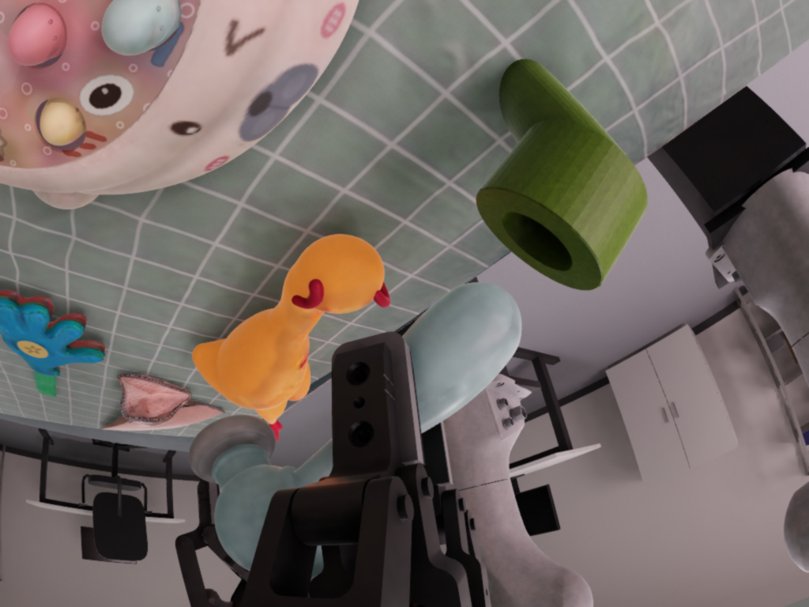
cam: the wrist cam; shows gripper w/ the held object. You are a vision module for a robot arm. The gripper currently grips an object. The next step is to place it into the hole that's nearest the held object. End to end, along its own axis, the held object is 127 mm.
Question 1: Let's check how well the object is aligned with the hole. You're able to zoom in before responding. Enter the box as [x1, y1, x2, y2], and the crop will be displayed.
[230, 90, 700, 560]
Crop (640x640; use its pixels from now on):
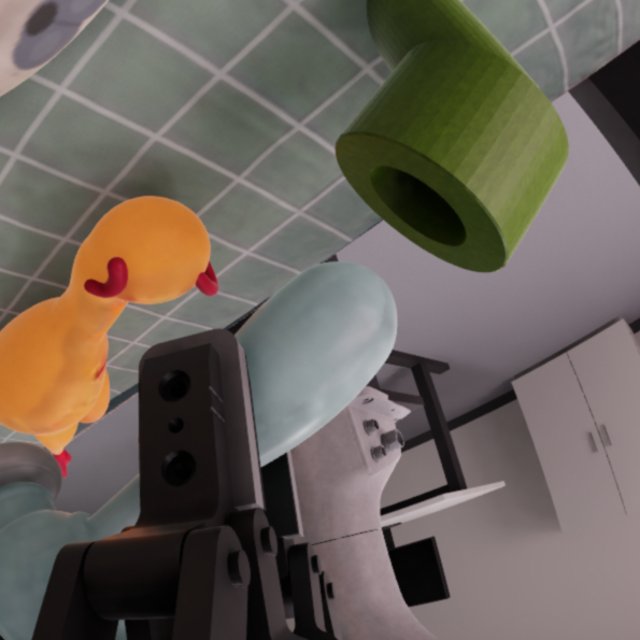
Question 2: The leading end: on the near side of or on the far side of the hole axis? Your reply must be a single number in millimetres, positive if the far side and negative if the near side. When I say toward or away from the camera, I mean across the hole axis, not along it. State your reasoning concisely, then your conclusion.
Leading end at (378, 281), hole at (417, 207)
Gap along the axis ≈ 29.5 mm
Pushed straight in, it lands at (442, 192)
Its miss has a component of 27.0 px to the near side
Scale that way ≈ 1.36 px/mm
Offset = 27.0 / 1.36 = 19.9 mm
Answer: -19.9
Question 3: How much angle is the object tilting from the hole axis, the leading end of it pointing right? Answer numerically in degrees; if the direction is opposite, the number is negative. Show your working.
Leading end at (378, 281)
50 mm back along its center line: (230, 426)
If it were straight, that would be at (251, 441)
The difference has a component of 25.4 px left
At about 4.23 px/mm, that's 25.4 / 4.23 = 6.0 mm
Its tail end leans asin(6.0 / 50) = 7° that way, so its leading end points right
Answer: +7
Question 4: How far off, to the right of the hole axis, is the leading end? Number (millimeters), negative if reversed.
+3.2
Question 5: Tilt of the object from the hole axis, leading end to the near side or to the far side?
Far side
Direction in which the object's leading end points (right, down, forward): [0.72, -0.66, 0.19]
